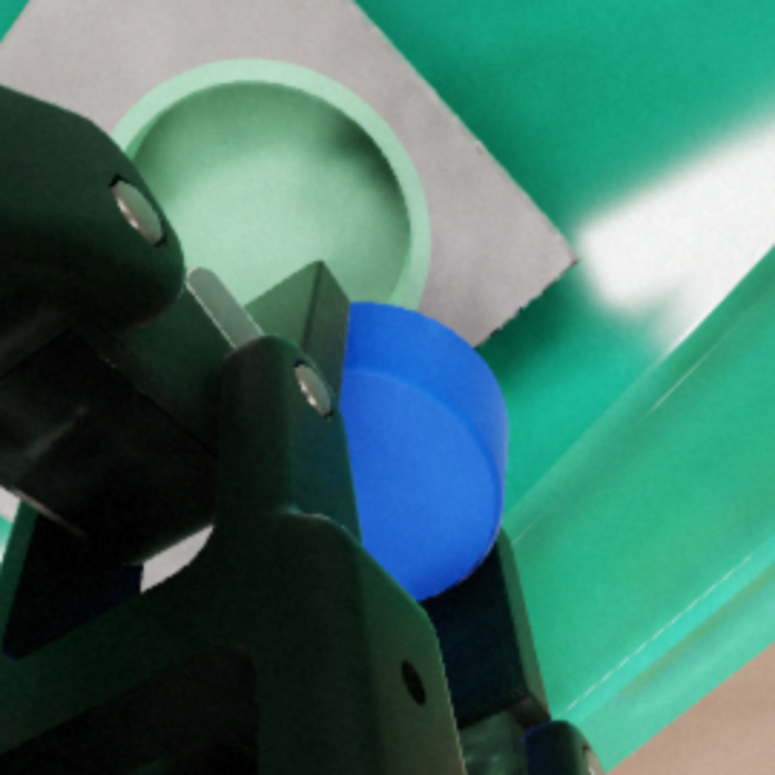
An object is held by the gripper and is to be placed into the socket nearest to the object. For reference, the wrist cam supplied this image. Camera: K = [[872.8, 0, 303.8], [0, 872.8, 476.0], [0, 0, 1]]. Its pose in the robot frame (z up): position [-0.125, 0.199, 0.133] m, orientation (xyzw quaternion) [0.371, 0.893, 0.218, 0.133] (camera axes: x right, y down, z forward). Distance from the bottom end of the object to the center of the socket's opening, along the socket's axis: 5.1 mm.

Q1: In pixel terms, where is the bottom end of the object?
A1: x=369, y=429
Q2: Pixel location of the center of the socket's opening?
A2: x=255, y=250
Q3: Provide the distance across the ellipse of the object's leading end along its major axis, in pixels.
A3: 273 px
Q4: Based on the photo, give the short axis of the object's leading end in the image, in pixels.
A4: 229 px
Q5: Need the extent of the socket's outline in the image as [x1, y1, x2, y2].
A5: [102, 81, 411, 392]
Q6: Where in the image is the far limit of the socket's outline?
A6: x=235, y=390
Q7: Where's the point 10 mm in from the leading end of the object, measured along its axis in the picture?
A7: x=357, y=468
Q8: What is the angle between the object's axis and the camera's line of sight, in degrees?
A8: 33°
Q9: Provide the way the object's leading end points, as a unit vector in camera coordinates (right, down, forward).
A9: [0.22, -0.56, 0.80]
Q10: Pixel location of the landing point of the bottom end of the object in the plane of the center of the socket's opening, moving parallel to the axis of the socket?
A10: x=369, y=413
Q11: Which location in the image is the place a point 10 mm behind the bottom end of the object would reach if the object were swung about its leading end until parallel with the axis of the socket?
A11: x=368, y=462
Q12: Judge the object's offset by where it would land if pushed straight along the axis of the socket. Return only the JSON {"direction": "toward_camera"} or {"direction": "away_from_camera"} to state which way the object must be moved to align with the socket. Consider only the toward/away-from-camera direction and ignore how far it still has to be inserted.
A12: {"direction": "toward_camera"}
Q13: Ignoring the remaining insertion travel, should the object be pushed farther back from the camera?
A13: No.
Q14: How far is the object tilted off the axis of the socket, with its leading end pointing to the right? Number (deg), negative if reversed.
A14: +7
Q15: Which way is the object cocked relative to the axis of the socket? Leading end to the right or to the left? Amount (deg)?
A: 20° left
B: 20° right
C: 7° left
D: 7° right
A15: D
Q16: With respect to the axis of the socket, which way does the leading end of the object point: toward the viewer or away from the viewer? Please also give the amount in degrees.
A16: toward, 7°
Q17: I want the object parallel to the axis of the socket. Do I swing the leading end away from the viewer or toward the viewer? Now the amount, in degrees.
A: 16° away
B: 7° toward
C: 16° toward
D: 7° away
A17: D
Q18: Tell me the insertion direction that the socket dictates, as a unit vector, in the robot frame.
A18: [0.00, 0.00, -1.00]
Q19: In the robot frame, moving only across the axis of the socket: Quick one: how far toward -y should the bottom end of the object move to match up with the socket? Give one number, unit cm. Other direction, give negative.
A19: +2.77
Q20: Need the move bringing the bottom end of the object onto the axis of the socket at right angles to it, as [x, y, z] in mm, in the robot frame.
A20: [-5.8, -27.7, 0.0]
